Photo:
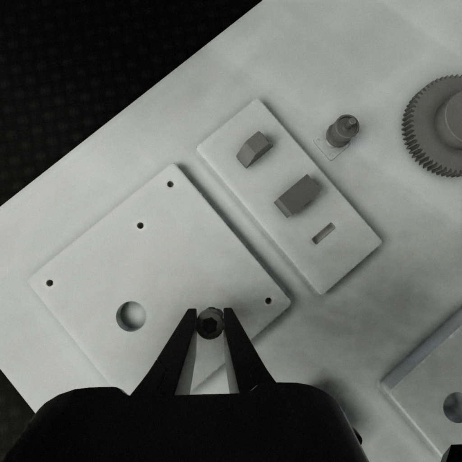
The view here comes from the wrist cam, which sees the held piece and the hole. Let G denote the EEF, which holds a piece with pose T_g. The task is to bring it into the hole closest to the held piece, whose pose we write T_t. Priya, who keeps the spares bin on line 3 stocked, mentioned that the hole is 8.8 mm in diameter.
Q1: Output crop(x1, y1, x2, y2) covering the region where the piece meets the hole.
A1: crop(170, 260, 270, 360)
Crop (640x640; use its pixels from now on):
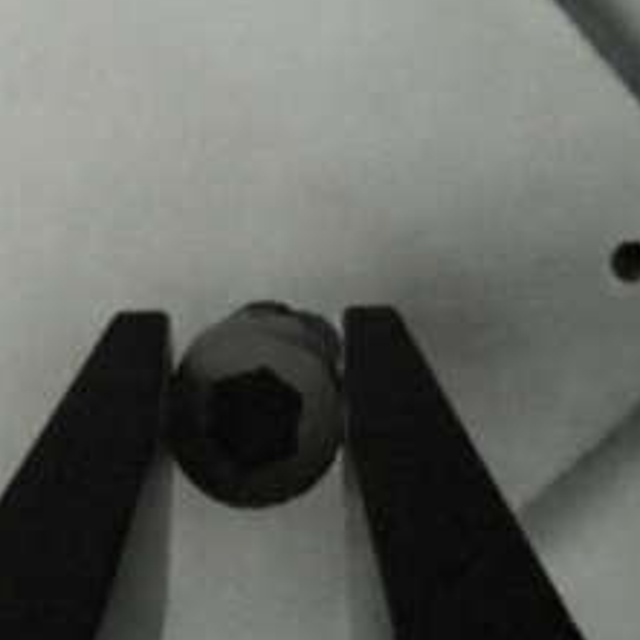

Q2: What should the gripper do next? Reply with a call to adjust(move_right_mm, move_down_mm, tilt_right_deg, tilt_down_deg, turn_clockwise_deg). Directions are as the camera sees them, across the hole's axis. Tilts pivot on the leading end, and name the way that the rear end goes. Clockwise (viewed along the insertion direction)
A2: adjust(2.5, 3.1, -1, 1, 0)

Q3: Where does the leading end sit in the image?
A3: (264, 348)

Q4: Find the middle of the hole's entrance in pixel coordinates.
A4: (296, 360)

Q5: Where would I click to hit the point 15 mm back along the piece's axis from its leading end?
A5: (259, 383)

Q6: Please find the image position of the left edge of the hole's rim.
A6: (247, 360)

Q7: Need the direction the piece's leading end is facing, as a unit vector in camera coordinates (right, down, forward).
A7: [-0.04, 0.08, 1.00]

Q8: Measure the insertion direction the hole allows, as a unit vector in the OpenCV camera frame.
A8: [-0.02, 0.07, 1.00]

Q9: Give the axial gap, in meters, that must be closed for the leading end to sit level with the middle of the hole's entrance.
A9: Hard to tell from nearly end-on: roughly 0.0020 to 0.0220 m. A look from the side would settle it.

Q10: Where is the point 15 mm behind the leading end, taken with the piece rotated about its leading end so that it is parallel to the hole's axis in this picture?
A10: (256, 385)

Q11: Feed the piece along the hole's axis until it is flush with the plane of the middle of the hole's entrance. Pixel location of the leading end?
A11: (268, 325)

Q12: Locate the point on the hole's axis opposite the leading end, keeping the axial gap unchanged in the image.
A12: (293, 385)
